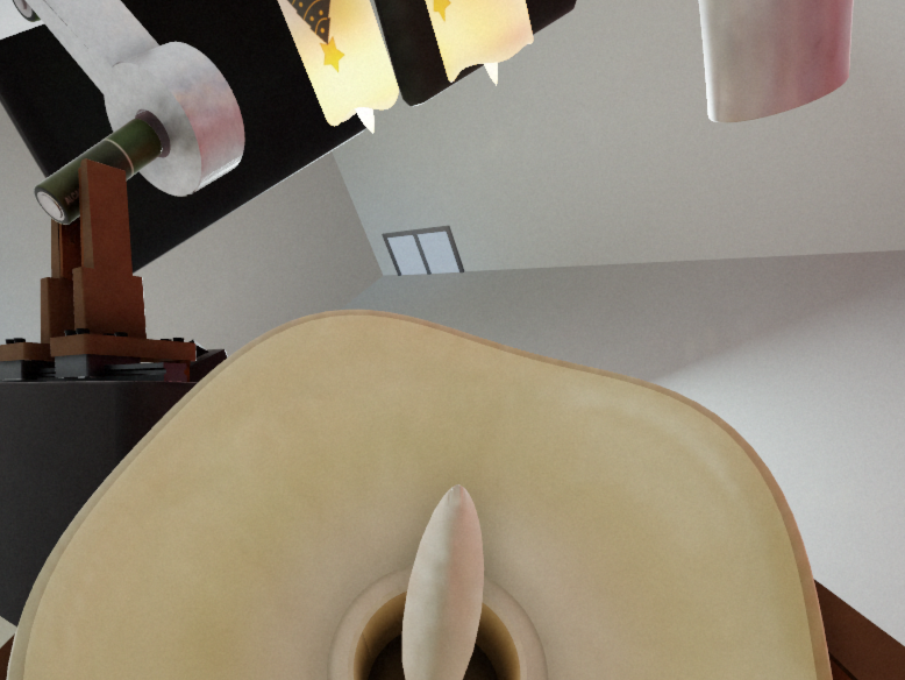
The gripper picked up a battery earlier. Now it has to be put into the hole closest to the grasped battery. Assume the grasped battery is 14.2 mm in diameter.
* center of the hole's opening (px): (152, 134)
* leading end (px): (149, 135)
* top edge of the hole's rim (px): (139, 109)
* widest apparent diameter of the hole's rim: 54 px
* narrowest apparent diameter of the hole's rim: 26 px
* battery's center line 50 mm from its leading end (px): (51, 206)
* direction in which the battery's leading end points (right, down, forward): [0.47, -0.74, 0.48]
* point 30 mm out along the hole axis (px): (91, 164)
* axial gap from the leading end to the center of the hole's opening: 3.5 mm
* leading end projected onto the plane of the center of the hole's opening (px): (156, 132)
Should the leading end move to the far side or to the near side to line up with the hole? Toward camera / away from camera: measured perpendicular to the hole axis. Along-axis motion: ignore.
far side
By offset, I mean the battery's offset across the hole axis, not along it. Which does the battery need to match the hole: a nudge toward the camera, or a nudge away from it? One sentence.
It needs a nudge away from the camera.
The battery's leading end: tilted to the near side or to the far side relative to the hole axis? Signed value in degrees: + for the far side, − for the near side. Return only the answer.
0
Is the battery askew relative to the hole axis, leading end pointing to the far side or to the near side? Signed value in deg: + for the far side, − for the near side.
0
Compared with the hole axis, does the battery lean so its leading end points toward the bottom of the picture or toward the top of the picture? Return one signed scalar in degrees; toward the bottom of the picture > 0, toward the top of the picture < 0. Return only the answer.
-6
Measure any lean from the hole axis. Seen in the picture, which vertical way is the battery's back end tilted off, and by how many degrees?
Down, 6°
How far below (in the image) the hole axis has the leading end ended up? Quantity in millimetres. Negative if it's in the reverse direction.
-0.1
